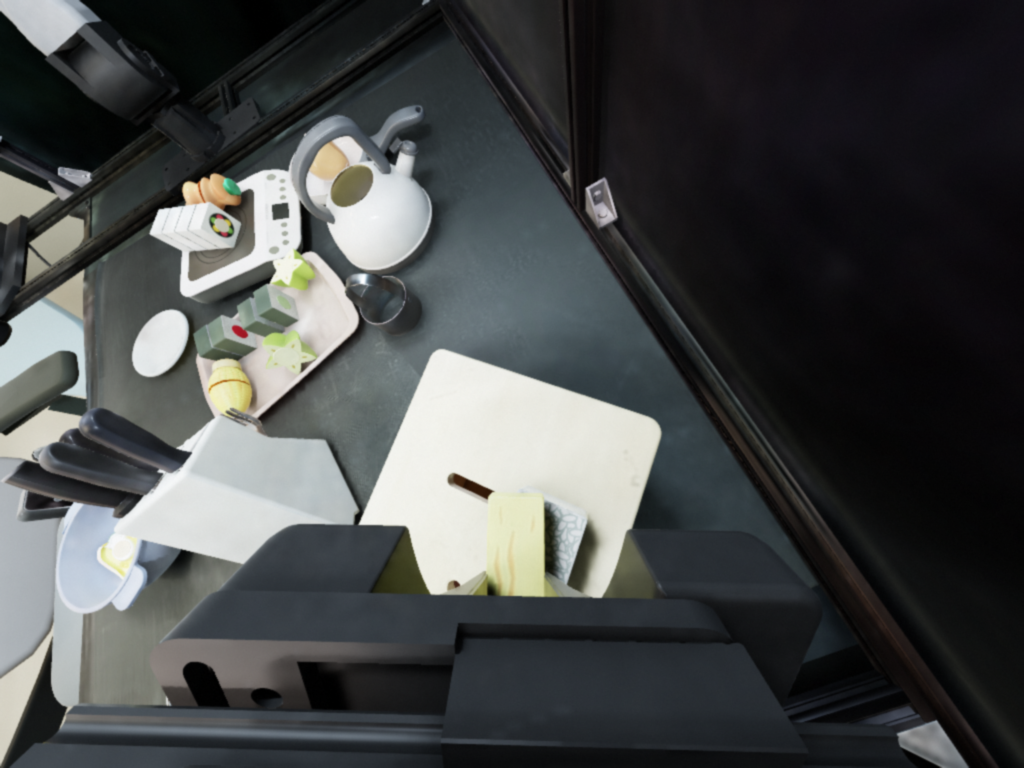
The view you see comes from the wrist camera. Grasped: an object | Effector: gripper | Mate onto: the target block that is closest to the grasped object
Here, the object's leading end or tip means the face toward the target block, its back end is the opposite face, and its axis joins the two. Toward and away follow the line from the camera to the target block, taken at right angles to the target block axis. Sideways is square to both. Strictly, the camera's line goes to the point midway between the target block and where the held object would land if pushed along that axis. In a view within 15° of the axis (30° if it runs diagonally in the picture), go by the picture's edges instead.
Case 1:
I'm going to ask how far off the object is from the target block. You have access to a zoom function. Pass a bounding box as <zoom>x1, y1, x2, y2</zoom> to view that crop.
<zoom>380, 390, 710, 720</zoom>
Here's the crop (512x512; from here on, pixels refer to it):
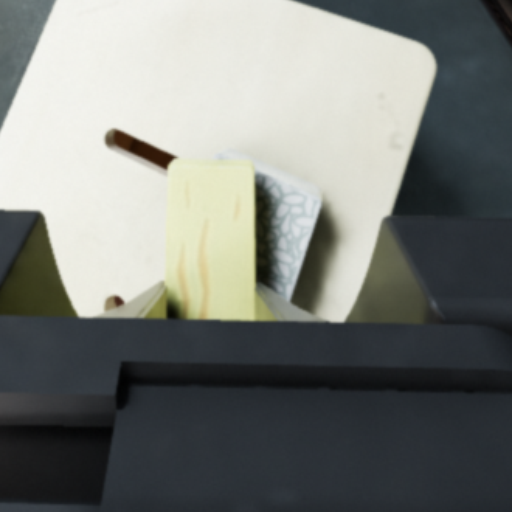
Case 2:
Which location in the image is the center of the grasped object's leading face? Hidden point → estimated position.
[211, 294]
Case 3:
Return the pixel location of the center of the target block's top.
[227, 288]
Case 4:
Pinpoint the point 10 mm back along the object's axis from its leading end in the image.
[209, 309]
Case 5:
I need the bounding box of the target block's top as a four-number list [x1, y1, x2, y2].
[135, 154, 320, 440]
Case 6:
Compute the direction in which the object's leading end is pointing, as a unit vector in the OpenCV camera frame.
[0.06, 0.20, 0.98]
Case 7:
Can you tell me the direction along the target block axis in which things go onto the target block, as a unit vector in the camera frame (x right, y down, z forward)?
[0.24, 0.22, 0.95]
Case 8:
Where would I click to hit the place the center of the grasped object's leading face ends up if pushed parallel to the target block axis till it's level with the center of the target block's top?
[216, 285]
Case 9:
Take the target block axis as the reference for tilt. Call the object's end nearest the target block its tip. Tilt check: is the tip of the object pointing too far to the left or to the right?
left
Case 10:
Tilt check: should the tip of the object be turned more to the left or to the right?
right
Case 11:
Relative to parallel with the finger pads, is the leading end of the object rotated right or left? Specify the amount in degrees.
right, 3°
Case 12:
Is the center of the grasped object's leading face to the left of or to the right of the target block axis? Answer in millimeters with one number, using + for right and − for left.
-3.2
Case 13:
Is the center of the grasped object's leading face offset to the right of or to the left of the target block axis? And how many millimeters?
left, 3.2 mm
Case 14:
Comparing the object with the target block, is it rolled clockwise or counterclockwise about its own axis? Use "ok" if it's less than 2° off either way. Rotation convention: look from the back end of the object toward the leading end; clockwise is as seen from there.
counterclockwise
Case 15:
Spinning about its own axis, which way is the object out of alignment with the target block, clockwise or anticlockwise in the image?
It's out anticlockwise.
